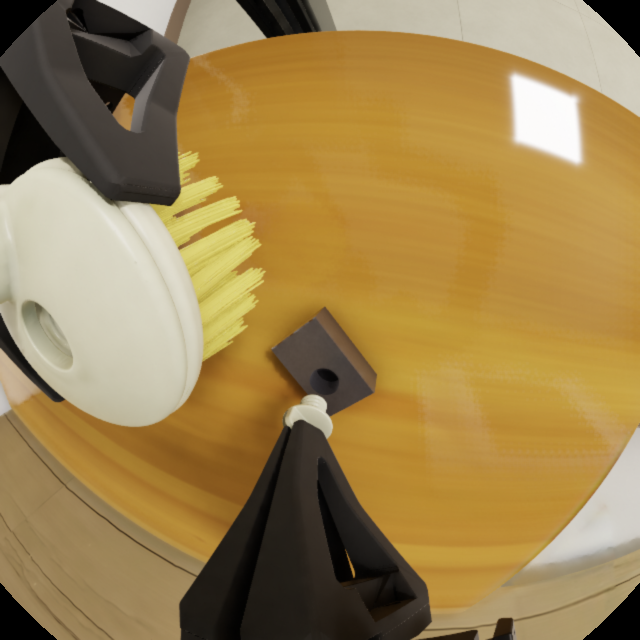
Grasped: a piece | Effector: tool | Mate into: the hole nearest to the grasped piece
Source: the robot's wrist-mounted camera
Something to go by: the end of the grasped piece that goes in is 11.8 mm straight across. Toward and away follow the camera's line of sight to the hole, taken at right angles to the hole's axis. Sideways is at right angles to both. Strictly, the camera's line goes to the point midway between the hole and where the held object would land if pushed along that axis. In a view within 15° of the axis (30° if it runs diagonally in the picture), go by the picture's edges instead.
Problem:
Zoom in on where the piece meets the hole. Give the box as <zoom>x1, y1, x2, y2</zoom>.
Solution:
<zoom>260, 340, 360, 440</zoom>
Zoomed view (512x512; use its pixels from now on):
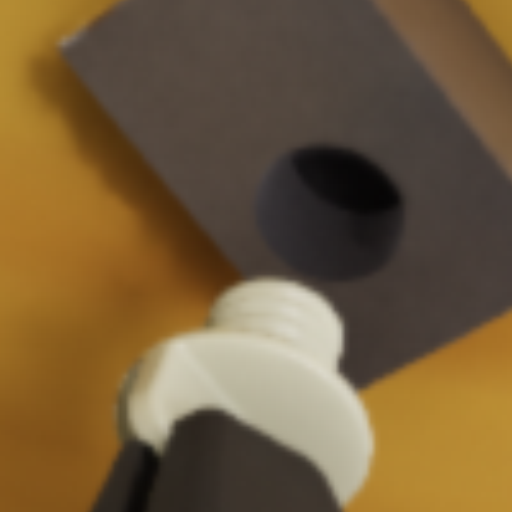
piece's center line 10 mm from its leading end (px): (256, 396)
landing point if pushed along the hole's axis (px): (323, 230)
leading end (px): (279, 325)
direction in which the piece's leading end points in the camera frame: [0.16, -0.32, 0.93]
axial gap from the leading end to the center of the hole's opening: 17 mm
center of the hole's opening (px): (328, 215)
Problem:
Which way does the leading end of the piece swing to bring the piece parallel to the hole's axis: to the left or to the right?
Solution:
right
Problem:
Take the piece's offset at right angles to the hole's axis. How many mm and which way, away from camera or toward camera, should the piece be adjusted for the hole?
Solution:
2 mm toward the camera.
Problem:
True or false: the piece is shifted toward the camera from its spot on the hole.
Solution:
False
